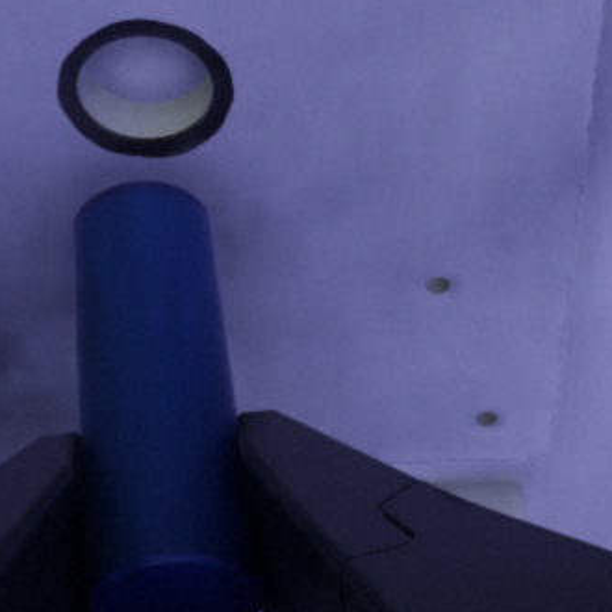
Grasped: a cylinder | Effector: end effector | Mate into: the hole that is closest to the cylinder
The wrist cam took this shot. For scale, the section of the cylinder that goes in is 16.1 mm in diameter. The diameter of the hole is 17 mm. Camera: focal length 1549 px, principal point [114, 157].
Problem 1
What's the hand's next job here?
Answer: Tilt the cylinder's rear end 6° to the left, pivoting on its leading end. Shift the cylinder 1 mm to the left and 2 mm toward the viewer. Then slide it straight in.
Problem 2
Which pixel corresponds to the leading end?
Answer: [141, 229]
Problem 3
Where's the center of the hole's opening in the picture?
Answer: [144, 91]
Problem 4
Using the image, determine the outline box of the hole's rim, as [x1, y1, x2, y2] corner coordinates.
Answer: [76, 36, 212, 142]
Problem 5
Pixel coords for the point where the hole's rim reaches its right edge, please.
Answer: [213, 95]
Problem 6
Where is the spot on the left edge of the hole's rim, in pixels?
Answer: [75, 86]
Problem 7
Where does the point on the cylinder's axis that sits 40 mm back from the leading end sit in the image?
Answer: [166, 521]
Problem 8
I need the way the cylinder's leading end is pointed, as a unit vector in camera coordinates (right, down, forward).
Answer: [-0.05, -0.66, 0.75]
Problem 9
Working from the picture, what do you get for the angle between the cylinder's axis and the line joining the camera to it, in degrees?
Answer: 44°
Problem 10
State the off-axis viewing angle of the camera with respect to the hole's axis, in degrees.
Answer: 39°
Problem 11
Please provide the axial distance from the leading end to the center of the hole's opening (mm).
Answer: 22 mm
